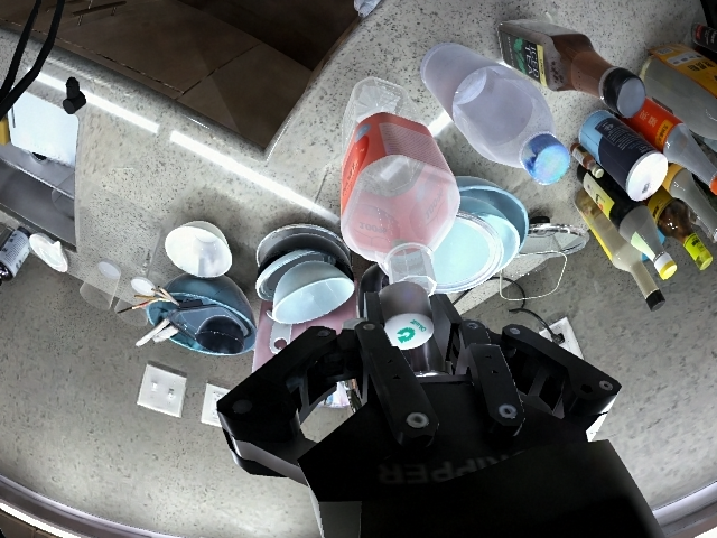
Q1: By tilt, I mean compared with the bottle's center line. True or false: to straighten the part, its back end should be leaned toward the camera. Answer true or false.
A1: false
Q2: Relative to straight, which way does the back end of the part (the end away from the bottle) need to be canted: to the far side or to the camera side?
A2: Far side
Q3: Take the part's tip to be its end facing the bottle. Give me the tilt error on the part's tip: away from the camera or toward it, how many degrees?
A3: Away from the camera, 14°
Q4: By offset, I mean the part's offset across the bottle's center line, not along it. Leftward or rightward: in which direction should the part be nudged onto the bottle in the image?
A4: Rightward
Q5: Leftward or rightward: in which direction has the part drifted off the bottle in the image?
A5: Leftward
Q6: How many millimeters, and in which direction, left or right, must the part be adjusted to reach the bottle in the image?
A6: 8 mm, right
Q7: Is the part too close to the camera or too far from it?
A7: Too far
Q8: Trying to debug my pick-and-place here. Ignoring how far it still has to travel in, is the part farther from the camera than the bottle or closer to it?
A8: Farther
